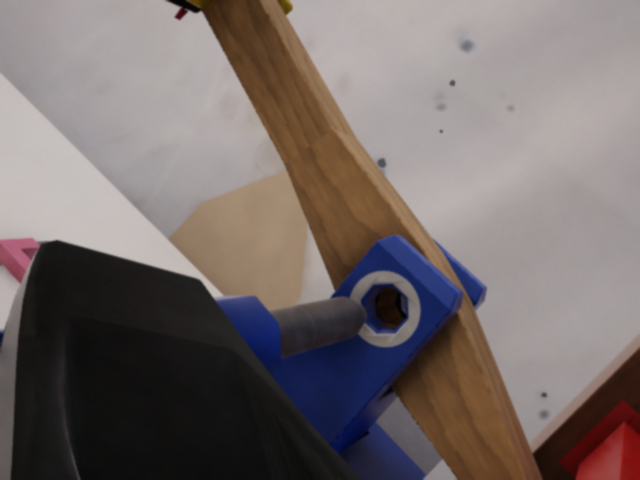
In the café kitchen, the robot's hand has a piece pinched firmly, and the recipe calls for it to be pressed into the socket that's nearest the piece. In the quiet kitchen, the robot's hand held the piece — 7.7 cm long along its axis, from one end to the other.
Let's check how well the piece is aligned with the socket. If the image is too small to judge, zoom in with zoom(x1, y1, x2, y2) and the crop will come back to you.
zoom(250, 190, 430, 370)
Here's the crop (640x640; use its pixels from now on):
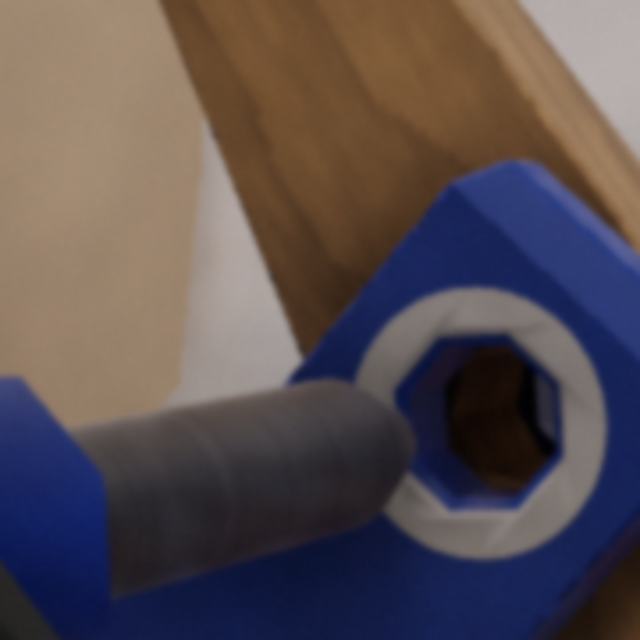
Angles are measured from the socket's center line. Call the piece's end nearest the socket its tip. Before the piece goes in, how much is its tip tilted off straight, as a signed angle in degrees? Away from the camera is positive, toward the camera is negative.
-8°
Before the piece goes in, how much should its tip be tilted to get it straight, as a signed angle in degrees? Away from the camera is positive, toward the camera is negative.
+8°
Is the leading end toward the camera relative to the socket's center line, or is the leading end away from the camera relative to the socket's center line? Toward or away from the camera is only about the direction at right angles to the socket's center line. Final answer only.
away
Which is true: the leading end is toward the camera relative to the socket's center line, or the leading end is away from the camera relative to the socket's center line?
away
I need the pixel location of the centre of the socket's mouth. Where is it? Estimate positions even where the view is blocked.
(476, 422)
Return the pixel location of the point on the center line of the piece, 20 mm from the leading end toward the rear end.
(169, 494)
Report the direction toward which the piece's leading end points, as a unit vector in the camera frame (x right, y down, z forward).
[0.54, -0.03, 0.84]
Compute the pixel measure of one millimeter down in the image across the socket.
18.2
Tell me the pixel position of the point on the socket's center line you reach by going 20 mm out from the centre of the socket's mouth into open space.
(331, 456)
